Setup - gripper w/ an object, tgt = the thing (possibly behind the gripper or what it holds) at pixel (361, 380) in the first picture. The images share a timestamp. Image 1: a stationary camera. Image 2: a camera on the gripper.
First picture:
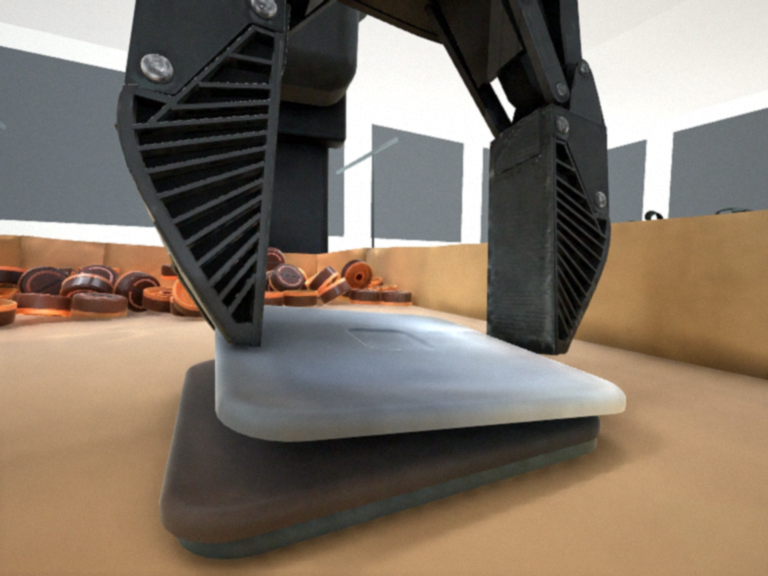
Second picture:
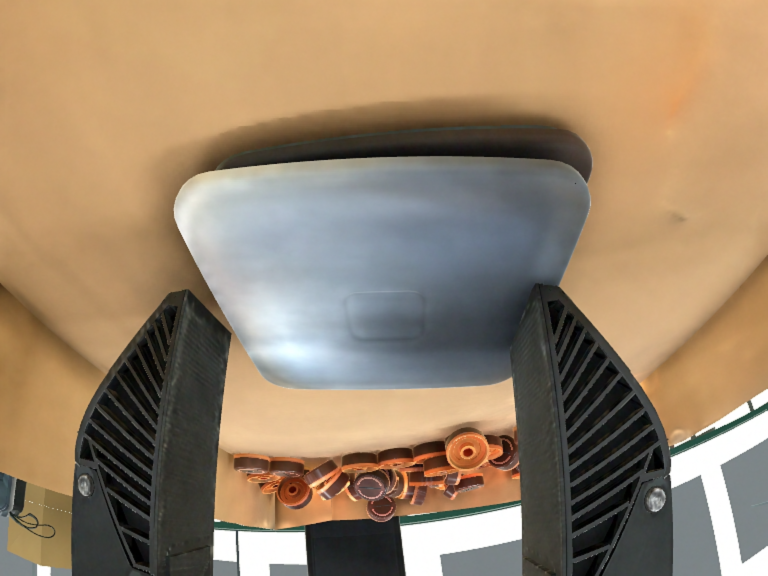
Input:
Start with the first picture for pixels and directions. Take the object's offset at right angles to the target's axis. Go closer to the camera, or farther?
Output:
Closer.
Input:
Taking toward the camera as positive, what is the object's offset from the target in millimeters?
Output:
-2 mm
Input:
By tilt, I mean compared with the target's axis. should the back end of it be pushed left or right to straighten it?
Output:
left
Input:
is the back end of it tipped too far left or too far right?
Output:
right
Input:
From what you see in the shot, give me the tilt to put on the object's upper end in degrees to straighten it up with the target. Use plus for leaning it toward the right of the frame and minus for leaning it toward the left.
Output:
-7°
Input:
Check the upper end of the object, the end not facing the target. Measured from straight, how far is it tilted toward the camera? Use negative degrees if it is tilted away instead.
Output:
2°
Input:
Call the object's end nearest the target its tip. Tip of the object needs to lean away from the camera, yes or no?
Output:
No
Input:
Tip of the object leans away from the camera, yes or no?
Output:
Yes
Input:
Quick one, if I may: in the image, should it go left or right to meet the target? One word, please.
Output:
left
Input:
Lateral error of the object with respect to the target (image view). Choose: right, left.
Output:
Right
